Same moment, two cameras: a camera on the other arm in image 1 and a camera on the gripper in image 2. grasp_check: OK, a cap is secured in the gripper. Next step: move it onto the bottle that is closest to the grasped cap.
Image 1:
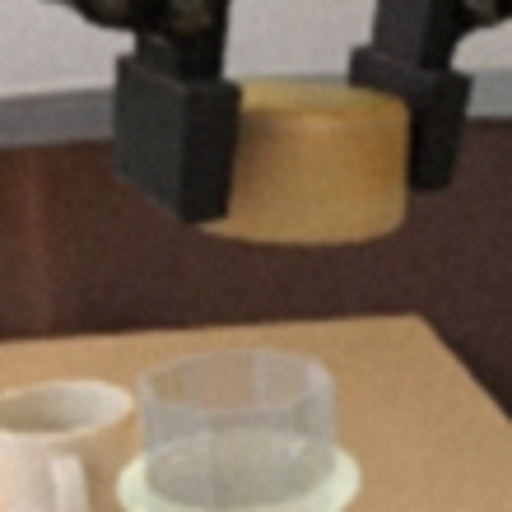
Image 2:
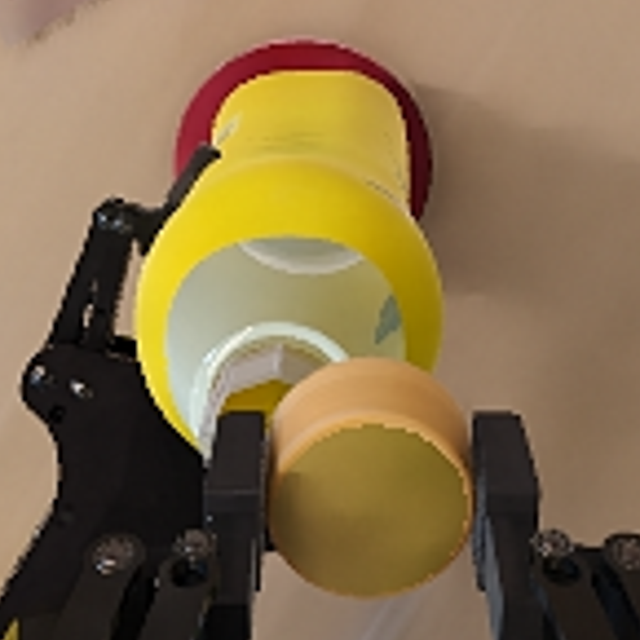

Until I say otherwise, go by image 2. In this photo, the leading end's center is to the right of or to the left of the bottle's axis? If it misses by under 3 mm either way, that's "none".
right
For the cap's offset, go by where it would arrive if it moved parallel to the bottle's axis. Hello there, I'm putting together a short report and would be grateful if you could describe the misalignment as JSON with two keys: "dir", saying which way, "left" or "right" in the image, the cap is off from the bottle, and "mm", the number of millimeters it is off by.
{"dir": "right", "mm": 15}
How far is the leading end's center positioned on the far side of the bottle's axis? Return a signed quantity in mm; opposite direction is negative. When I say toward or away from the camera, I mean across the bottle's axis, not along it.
-9
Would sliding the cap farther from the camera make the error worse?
No
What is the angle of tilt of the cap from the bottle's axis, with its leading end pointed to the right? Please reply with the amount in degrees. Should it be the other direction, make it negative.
-0.8
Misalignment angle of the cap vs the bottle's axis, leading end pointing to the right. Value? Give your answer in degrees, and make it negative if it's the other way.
-0.8
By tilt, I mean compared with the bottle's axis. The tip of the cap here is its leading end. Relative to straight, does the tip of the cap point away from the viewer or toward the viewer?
toward
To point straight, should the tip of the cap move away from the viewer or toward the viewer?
away
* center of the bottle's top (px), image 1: (233,378)
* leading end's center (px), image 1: (289,211)
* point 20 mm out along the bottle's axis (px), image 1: (225,224)
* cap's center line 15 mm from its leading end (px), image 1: (294,104)
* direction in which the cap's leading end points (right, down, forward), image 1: [-0.04, 0.92, 0.40]
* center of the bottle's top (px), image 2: (273,443)
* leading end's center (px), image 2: (368,447)
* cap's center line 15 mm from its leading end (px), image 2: (371,506)
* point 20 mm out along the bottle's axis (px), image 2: (265,501)
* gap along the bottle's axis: 19 mm
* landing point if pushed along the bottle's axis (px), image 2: (365,397)
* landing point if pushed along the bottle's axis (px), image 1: (293,340)
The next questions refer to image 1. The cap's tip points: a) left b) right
a
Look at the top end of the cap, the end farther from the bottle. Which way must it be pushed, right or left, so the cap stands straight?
Left
